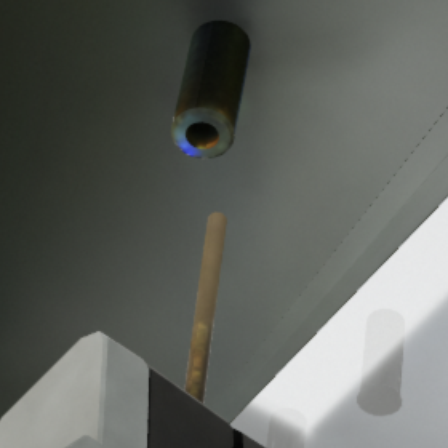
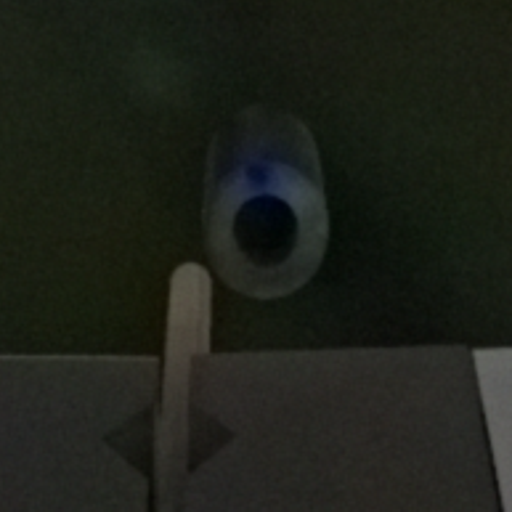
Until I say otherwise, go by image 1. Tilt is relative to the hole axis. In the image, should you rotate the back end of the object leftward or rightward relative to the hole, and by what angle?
Leftward, 2°
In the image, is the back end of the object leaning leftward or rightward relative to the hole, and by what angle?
Rightward, 2°
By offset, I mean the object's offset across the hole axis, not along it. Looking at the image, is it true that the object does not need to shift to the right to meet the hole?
Yes
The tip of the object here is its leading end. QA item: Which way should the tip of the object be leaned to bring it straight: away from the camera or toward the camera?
The tip should be leaned 3° toward the camera.
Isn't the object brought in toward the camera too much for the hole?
No
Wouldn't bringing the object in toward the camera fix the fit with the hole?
Yes
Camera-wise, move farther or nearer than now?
Nearer
